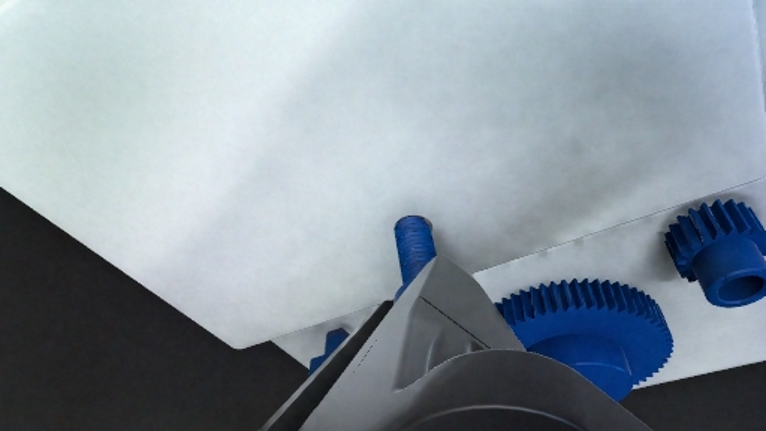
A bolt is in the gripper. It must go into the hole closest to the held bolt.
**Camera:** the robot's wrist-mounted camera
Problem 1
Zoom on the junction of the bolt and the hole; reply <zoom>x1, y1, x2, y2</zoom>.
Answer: <zoom>330, 140, 480, 290</zoom>
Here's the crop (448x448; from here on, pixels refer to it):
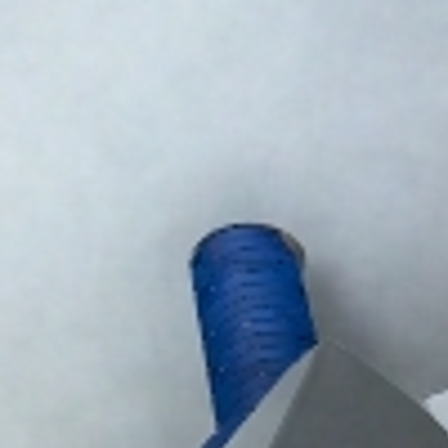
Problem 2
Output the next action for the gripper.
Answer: Tilt the bolt's tail end 6 degrees left and 5 degrees away from the camera, pivoting on its leading end. Move the bolt 0.3 cm away from the camera. Then slide it straight in.
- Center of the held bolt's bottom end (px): (244, 267)
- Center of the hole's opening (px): (247, 264)
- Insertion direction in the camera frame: [0.02, -0.71, 0.70]
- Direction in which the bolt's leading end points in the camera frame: [-0.09, -0.64, 0.76]
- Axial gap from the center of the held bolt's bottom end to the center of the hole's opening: 0.3 cm
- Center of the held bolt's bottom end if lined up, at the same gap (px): (248, 297)
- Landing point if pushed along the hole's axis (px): (243, 235)
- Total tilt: 8 degrees
